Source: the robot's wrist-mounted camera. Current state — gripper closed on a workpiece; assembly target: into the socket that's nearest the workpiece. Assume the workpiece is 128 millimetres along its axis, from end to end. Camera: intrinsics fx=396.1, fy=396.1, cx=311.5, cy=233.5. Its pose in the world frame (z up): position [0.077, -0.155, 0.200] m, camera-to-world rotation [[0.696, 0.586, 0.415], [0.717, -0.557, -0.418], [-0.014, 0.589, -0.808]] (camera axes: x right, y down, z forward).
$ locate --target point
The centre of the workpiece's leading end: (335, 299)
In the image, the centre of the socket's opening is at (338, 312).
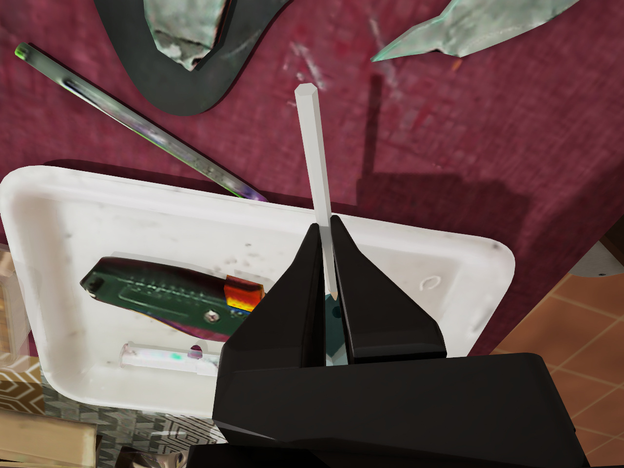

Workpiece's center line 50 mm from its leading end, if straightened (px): (326, 248)
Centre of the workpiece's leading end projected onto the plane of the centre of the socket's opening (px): (335, 301)
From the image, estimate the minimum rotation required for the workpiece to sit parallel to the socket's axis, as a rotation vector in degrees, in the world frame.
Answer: [0, 0, 1]
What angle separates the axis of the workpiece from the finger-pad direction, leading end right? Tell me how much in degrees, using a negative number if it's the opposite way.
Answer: 0
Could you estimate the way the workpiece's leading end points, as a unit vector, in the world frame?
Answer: [0.75, -0.58, -0.32]
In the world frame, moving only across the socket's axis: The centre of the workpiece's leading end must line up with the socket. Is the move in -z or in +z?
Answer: +z
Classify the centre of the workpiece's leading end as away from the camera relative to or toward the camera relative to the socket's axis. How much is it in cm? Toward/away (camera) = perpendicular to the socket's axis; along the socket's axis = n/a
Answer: Away, 0.6 cm
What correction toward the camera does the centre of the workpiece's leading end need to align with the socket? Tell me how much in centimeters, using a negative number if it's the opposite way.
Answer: 0.6
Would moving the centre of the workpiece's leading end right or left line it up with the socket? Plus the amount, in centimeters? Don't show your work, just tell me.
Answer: 0.0 cm
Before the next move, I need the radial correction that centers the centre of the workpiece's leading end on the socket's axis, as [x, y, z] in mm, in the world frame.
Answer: [2.2, -0.3, 5.8]
